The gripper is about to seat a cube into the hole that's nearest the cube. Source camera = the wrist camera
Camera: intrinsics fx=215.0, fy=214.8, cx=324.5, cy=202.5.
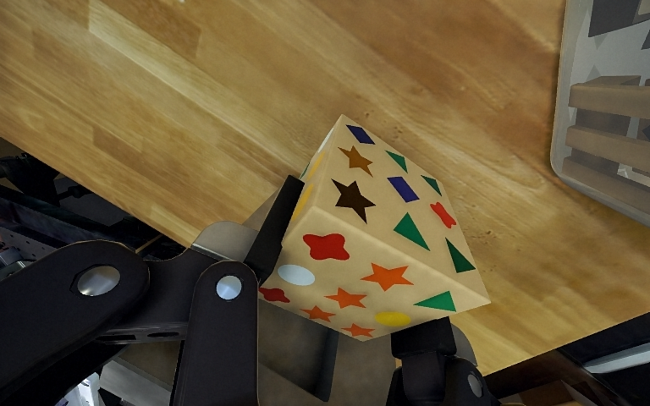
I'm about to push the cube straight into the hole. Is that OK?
No. Tilt the cube's back end 2.7° toward the top of the picture and 11.7° further from the camera, pivoting on its leading end. Twist it 9.3° clockwise, as seen from its back end. Shift the cube 3 mm toward the bottom of the picture and 12 mm nearer to the camera. Then push it straight in.
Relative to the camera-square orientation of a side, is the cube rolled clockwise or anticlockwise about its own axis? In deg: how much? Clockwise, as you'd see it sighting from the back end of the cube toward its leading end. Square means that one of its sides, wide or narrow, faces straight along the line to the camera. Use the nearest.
Anticlockwise, 30.9°
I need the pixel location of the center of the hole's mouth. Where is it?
(290,296)
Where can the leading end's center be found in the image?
(319,260)
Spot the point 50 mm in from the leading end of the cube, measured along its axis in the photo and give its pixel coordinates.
(387,202)
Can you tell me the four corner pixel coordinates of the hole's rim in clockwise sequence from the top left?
(265,227), (346,283), (329,405), (189,320)
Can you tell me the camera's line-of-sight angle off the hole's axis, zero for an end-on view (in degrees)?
39.9°
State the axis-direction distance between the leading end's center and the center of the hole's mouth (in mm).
19 mm
